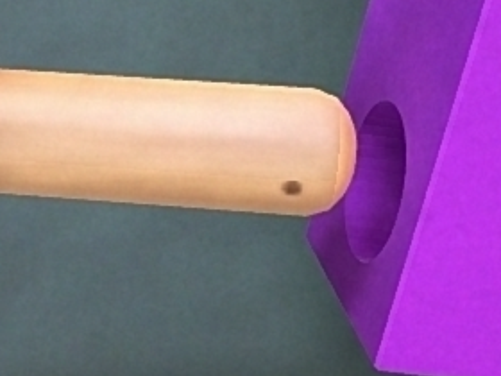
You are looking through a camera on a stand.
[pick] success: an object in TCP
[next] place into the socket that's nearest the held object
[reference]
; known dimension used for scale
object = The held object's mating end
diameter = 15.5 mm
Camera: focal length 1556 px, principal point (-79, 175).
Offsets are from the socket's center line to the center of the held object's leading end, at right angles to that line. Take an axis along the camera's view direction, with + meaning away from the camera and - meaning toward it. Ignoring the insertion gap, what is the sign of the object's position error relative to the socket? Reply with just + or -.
-
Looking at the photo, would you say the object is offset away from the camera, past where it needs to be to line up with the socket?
No
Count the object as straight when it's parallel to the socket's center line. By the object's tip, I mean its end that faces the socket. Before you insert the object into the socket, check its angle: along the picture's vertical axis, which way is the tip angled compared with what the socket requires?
Up
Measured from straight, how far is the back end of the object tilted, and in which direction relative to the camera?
12°, away from the camera
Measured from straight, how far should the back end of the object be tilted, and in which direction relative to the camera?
12°, toward the camera
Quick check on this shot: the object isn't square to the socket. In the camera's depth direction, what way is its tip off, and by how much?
Toward the camera, 12°
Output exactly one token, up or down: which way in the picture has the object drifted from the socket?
up
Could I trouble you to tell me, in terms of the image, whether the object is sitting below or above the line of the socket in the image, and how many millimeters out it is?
Above, 2.8 mm
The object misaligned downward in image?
No
